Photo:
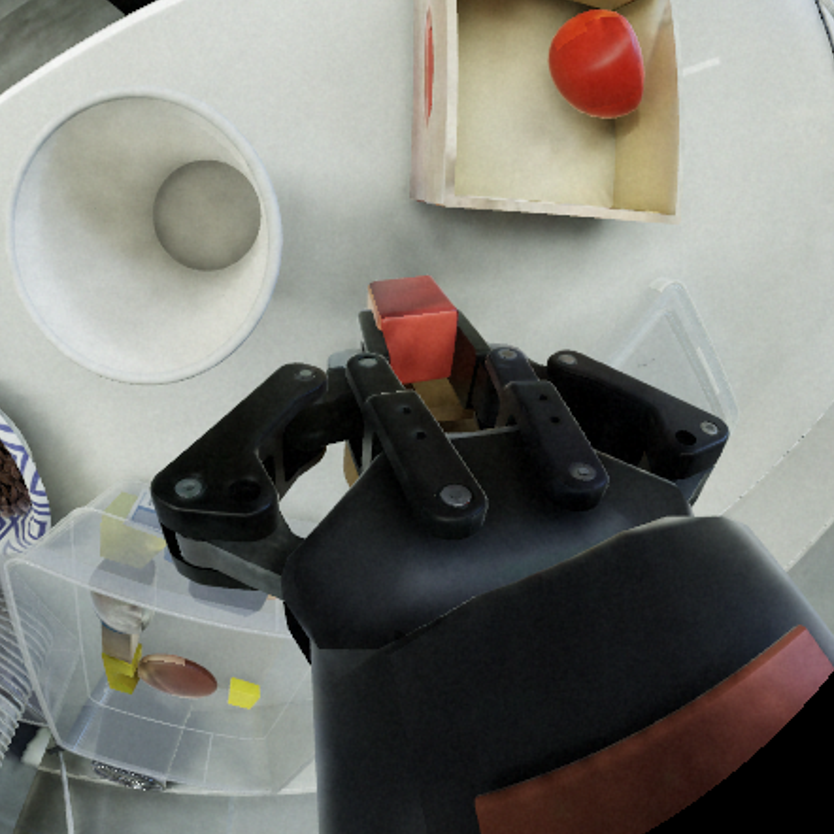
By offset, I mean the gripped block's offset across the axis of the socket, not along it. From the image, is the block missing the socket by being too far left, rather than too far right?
Yes

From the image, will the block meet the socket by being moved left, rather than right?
No

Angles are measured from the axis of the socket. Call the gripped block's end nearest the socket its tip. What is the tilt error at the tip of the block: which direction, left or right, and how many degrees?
Right, 3°

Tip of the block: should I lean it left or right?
Left.

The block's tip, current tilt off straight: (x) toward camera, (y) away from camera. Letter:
y

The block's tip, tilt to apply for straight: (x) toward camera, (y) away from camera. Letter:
x
